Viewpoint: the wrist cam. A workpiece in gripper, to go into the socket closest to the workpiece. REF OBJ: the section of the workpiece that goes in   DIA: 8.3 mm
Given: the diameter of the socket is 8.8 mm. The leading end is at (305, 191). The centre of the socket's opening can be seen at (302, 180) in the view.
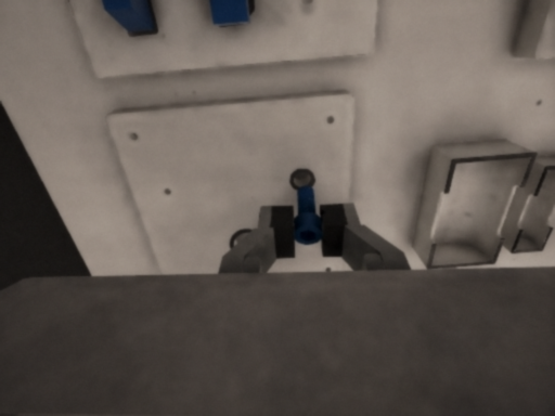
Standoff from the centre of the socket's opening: 5.5 mm
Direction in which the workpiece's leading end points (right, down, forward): [0.03, -0.70, 0.71]
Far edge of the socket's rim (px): (304, 187)
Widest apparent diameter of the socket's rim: 18 px
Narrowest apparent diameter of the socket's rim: 16 px

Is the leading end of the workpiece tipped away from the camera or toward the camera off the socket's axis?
Toward

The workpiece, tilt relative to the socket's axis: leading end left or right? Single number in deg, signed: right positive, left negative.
7

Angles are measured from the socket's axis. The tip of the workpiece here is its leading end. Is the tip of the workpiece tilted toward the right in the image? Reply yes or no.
yes

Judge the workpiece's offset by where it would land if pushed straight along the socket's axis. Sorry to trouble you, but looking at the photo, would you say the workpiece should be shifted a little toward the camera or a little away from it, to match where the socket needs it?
toward

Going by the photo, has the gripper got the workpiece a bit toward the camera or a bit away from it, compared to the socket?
A bit away from the camera, 3.7 mm.
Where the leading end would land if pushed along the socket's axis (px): (304, 186)
